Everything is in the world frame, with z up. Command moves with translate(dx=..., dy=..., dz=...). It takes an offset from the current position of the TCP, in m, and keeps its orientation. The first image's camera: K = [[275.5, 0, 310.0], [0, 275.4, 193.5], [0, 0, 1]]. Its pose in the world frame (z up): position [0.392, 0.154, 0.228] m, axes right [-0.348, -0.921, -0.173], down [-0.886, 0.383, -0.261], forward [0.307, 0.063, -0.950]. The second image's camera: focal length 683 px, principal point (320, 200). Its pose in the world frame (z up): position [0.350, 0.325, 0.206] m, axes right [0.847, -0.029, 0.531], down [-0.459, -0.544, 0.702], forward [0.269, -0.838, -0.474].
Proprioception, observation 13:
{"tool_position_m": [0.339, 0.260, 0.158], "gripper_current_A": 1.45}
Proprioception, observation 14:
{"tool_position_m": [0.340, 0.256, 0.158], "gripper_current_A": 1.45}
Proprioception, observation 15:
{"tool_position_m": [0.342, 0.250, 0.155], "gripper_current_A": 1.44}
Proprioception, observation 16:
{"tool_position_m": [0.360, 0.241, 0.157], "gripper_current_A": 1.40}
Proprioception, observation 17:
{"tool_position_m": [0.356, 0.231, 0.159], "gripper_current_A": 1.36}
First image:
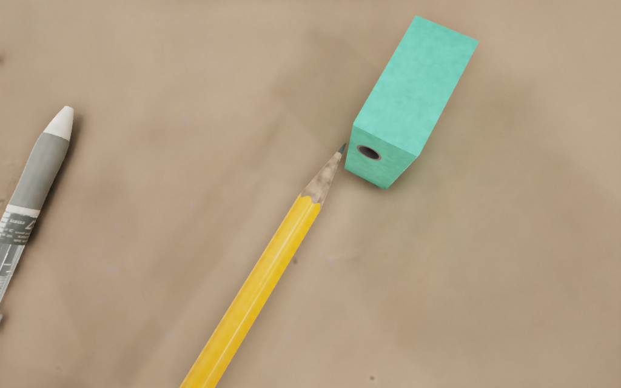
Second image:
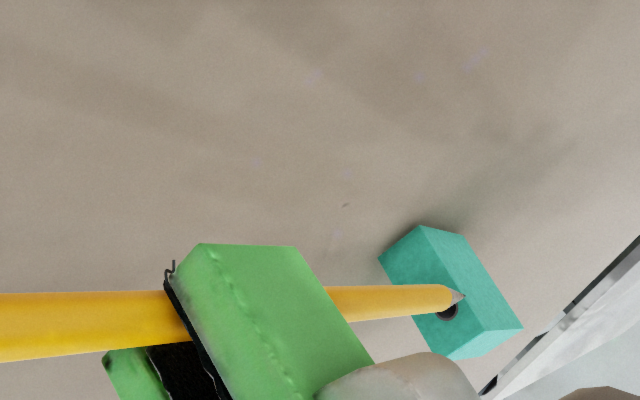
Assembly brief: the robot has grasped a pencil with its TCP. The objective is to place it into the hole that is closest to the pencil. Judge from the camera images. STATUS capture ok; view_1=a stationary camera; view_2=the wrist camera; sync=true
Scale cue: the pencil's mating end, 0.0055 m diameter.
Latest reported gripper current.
1.36 A

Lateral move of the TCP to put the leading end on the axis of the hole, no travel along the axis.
translate(dx=-0.005, dy=-0.004, dz=-0.002)

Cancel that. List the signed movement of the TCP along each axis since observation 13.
[0.017, -0.029, 0.001]
